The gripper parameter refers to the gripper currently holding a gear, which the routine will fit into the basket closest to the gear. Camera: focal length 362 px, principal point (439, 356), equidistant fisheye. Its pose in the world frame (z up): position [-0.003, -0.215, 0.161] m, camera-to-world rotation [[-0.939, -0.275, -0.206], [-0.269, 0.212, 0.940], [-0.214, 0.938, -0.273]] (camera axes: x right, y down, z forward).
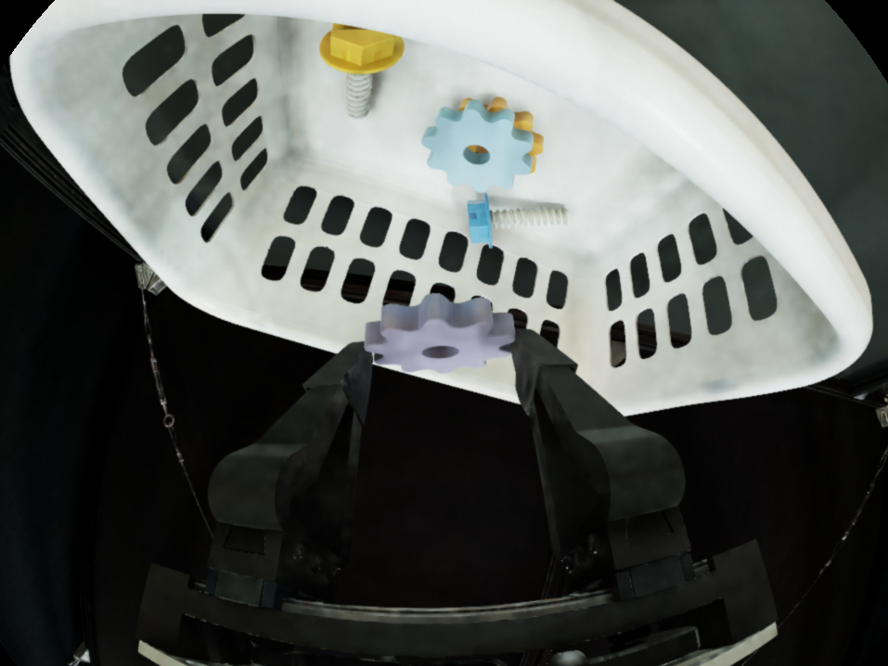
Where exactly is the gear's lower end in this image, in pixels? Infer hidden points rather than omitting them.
(439, 328)
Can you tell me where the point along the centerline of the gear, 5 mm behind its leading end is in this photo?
(440, 341)
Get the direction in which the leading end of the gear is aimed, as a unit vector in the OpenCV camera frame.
[-0.04, -0.94, 0.33]
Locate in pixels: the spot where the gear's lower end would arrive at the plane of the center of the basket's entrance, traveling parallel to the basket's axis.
(445, 304)
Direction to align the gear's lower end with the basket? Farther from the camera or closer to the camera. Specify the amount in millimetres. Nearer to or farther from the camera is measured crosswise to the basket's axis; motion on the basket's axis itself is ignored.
10.9 mm closer
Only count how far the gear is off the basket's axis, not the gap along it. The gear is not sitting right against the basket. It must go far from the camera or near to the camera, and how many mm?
Near to the camera, by 10.9 mm.
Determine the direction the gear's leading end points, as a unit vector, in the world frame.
[0.23, 0.12, -0.97]
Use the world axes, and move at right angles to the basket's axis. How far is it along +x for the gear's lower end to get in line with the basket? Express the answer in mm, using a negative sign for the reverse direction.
2.4
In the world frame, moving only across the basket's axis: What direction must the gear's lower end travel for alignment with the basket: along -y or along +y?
-y
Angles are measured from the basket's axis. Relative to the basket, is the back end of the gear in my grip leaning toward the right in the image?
Yes
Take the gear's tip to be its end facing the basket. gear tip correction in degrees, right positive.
15
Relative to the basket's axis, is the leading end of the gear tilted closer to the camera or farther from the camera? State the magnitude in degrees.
4° farther
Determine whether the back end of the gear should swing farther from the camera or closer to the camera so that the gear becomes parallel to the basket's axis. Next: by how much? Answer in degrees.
4° farther
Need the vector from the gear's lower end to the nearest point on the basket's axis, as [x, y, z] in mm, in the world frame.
[2.4, -10.6, 0.0]
